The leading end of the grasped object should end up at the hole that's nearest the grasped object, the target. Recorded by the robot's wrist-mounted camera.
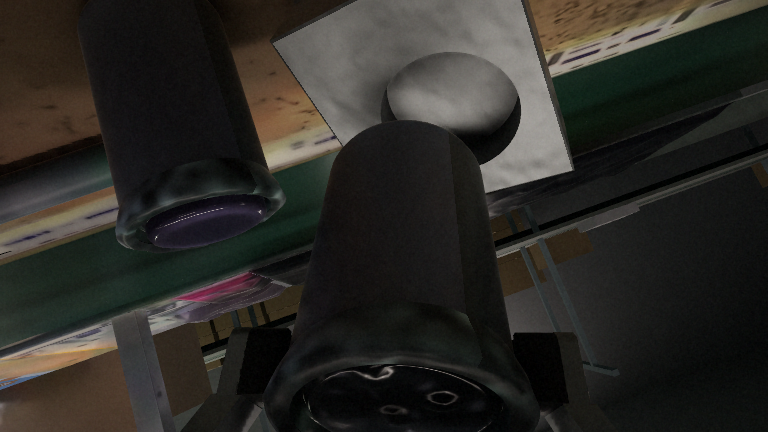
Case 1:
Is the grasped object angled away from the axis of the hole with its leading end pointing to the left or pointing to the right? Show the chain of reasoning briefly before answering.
Leading end at (405,182)
50 mm back along its center line: (402,278)
If it were straight, that would be at (387,285)
The difference has a component of 14.2 px to the right
At about 3.12 px/mm, that's 14.2 / 3.12 = 4.6 mm
Its back end leans asin(4.6 / 50) = 5° that way, so its leading end points to the left
=> left
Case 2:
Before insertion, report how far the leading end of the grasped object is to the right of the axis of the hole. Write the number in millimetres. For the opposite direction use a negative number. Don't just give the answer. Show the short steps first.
Leading end at (405,182), hole at (448,117)
Gap along the axis ≈ 35.4 mm
Pushed straight in, it lands at (414,130)
Its miss has a component of 32.8 px to the left
Scale that way ≈ 2.26 px/mm
Offset = 32.8 / 2.26 = 14.5 mm
=> -14.5
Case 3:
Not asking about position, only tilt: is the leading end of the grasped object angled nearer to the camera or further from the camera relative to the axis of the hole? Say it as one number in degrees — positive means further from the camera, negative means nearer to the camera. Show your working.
Leading end at (405,182)
50 mm back along its center line: (402,278)
If it were straight, that would be at (387,285)
The difference has a component of 7.7 px nearer to the camera
At about 1.81 px/mm, that's 7.7 / 1.81 = 4.3 mm
Its back end leans asin(4.3 / 50) = 5° that way, so its leading end points further from the camera
=> 5
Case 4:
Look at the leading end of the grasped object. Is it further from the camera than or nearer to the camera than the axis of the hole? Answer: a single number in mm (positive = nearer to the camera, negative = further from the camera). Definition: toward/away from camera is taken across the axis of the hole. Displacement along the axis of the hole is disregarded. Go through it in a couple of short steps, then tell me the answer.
Leading end at (405,182), hole at (448,117)
Gap along the axis ≈ 35.4 mm
Pushed straight in, it lands at (414,130)
Its miss has a component of 16.2 px further from the camera
Scale that way ≈ 1.89 px/mm
Offset = 16.2 / 1.89 = 8.6 mm
=> -8.6
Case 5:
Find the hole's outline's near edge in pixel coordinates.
(459,52)
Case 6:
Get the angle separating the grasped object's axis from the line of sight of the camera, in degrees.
38°
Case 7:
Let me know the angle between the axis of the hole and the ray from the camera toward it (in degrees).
34°
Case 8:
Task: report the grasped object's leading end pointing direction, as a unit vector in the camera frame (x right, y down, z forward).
[0.05, -0.67, 0.74]
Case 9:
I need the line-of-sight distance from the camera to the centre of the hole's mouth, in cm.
20.6 cm
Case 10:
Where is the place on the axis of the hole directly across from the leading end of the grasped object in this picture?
(444,170)
